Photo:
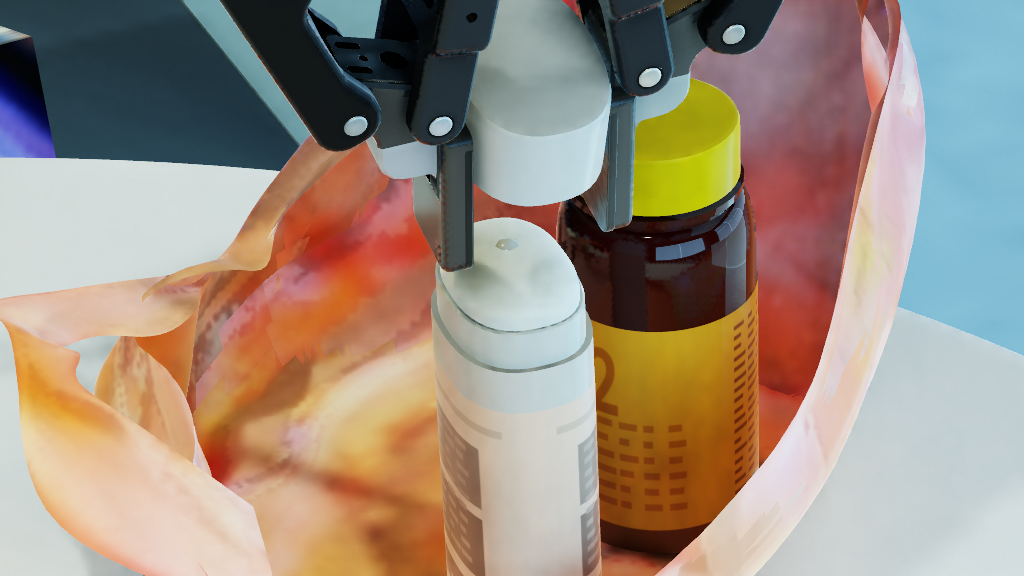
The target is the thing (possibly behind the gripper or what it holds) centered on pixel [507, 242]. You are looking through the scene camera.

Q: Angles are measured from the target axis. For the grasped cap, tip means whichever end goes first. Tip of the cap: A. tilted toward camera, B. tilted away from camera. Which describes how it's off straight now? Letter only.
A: B
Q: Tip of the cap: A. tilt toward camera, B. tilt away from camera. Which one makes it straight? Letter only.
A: A
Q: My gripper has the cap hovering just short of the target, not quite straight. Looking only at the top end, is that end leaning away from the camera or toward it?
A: Toward the camera.
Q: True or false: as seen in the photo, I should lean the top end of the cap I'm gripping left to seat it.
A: True
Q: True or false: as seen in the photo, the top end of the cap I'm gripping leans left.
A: False
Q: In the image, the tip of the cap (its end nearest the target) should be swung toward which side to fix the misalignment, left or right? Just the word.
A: right
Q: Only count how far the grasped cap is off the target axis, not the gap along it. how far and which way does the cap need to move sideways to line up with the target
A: 3.3 mm left
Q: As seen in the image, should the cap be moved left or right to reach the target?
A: Left
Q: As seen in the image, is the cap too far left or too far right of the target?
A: Too far right
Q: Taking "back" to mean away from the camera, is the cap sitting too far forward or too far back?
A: too far forward
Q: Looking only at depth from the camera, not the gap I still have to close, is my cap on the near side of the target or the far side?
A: It's on the near side.
